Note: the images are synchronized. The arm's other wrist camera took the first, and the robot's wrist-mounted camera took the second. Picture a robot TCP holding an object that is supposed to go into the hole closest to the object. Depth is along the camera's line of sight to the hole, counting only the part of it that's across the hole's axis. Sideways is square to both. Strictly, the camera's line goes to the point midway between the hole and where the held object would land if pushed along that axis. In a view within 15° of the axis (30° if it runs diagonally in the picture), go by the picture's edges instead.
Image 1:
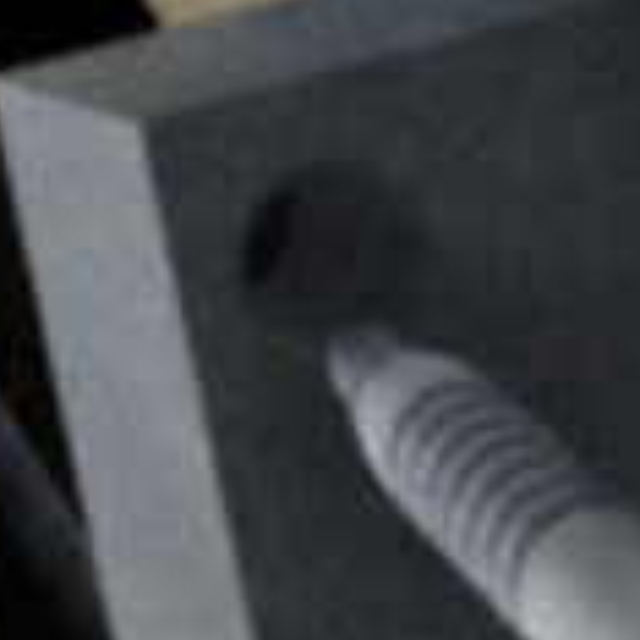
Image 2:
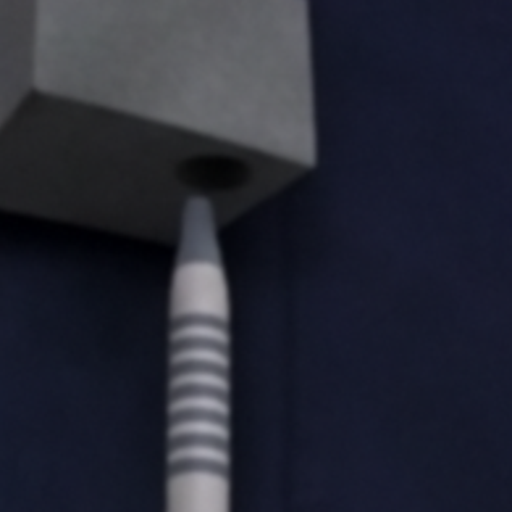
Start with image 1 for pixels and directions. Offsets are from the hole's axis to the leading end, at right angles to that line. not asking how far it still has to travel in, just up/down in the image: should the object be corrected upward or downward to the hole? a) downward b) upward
b
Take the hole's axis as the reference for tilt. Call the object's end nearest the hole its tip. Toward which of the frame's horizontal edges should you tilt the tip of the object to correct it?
Toward the bottom edge
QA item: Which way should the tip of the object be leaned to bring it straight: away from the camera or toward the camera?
The tip should be leaned 4° toward the camera.
